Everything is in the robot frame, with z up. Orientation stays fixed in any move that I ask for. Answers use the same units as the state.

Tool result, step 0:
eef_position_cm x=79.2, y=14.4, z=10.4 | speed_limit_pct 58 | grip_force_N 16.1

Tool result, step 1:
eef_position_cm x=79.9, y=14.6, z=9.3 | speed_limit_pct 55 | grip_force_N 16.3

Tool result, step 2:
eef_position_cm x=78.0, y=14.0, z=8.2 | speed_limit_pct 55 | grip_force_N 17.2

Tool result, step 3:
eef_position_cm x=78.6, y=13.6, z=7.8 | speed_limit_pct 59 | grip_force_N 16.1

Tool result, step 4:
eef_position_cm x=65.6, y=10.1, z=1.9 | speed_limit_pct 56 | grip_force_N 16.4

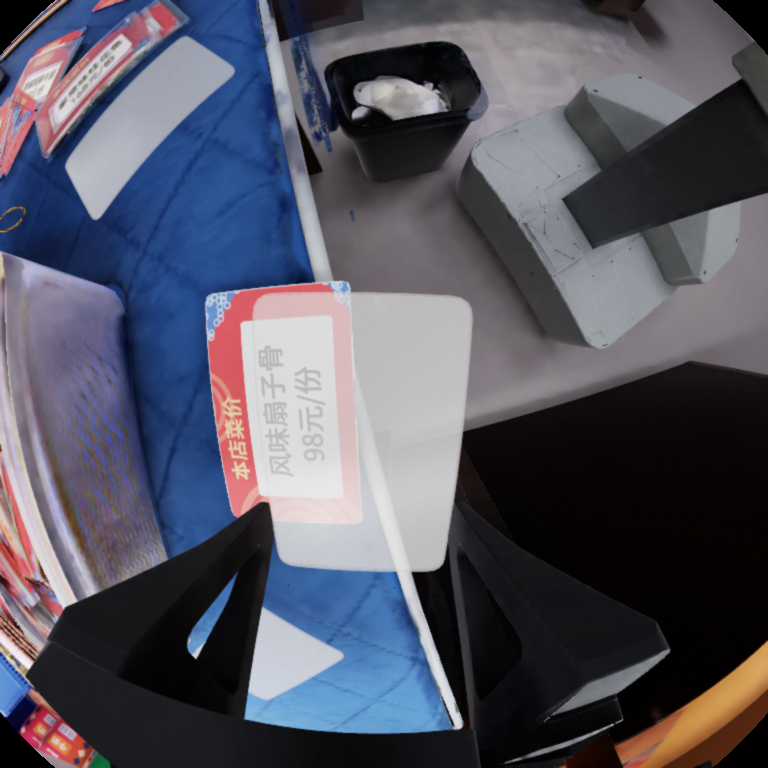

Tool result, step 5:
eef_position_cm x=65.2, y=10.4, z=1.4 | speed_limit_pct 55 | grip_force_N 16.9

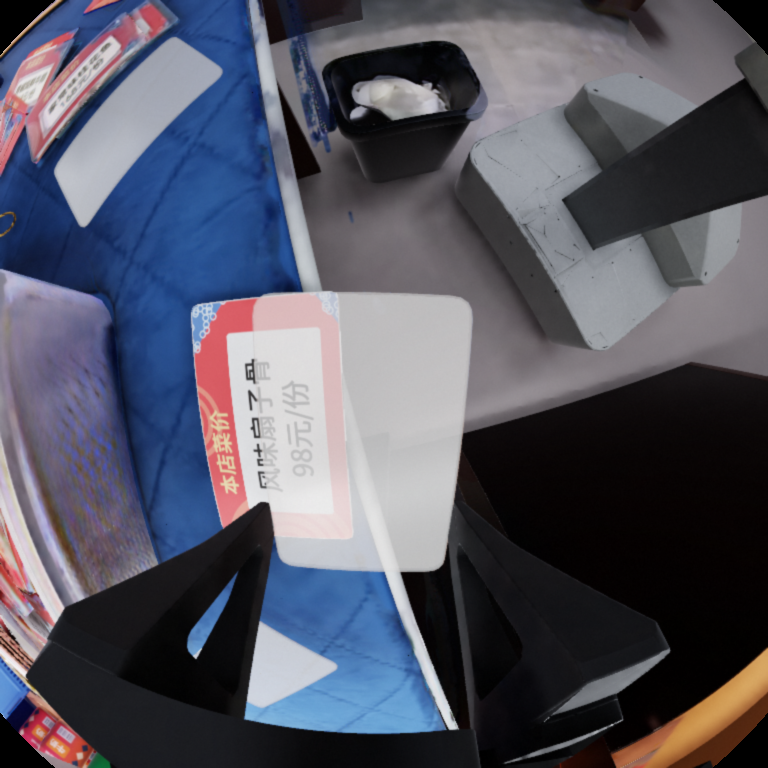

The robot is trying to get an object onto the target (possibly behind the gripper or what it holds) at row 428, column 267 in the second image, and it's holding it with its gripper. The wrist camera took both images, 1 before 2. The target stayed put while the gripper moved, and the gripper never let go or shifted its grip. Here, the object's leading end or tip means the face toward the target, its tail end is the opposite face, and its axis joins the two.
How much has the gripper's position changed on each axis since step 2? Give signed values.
x=-12.8, y=-3.6, z=-6.8
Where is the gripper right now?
x=65.2, y=10.4, z=1.4
